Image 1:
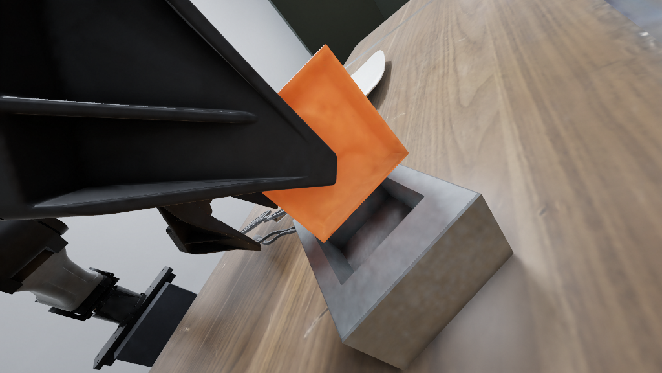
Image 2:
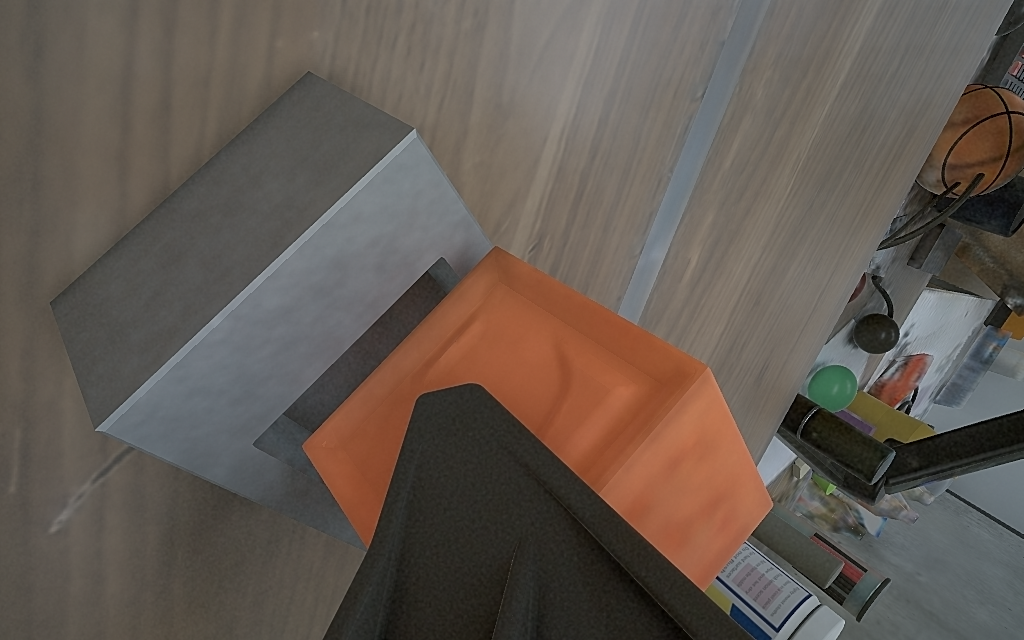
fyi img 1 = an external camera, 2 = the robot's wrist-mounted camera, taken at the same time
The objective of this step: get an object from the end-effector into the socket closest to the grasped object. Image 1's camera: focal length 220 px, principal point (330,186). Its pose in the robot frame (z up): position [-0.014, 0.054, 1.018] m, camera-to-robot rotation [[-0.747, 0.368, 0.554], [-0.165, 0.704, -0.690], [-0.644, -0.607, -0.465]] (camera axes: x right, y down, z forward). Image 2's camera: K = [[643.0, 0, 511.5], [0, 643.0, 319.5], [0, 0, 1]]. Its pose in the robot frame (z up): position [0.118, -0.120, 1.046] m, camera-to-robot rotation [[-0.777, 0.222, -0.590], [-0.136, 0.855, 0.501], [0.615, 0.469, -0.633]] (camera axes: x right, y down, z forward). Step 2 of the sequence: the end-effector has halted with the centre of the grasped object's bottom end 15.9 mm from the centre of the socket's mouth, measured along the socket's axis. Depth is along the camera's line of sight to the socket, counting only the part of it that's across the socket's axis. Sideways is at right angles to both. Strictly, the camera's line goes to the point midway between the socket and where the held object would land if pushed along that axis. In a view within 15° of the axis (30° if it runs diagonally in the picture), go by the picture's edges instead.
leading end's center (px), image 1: (345,183)
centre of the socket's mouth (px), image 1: (356,214)
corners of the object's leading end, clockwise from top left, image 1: (360,144), (410,153), (324,243), (303,204)
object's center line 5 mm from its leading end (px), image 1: (339,177)
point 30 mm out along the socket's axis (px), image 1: (320,181)
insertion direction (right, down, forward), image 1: [0.64, 0.61, 0.47]
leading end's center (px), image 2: (469,407)
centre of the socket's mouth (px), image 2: (415,403)
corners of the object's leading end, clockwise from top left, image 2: (495,243), (593,378), (448,540), (299,445)
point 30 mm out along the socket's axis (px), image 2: (488,481)
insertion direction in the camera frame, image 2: [-0.62, -0.47, 0.63]
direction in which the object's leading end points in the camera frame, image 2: [-0.58, -0.40, 0.71]
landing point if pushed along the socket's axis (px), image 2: (431,369)
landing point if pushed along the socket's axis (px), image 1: (362,200)

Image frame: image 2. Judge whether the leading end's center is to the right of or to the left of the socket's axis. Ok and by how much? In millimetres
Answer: right, 8.3 mm

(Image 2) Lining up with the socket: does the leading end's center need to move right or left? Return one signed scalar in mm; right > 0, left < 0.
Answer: -8.3

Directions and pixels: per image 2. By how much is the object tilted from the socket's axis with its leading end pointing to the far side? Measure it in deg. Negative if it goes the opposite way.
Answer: 6.1

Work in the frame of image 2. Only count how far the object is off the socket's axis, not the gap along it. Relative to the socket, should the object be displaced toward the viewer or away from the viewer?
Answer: Away from the viewer
